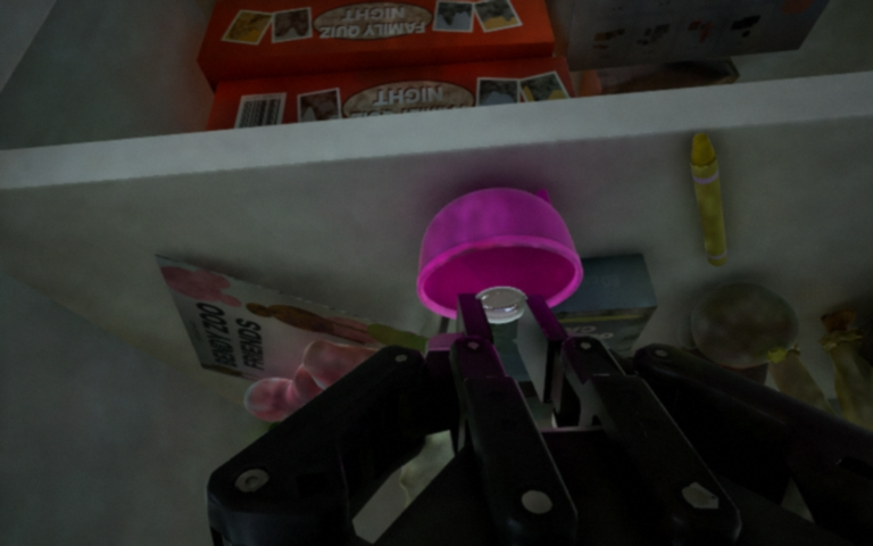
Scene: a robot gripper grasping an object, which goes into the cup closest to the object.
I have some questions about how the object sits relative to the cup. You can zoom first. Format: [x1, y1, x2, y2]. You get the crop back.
[330, 140, 650, 460]
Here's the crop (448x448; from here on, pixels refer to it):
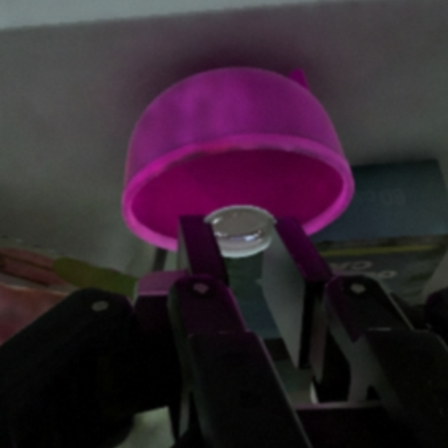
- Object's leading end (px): (236, 220)
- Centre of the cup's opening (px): (236, 207)
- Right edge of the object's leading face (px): (273, 216)
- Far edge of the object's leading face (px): (238, 237)
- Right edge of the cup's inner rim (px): (346, 195)
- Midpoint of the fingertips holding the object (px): (234, 250)
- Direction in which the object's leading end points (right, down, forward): [-0.03, -0.84, 0.54]
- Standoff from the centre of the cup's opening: 3.3 mm
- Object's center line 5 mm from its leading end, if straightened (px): (238, 238)
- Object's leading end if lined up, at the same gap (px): (238, 219)

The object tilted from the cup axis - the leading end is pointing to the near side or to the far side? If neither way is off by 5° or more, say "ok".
ok

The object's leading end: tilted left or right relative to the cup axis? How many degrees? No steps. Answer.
0°

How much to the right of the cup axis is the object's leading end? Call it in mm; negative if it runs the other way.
-0.5
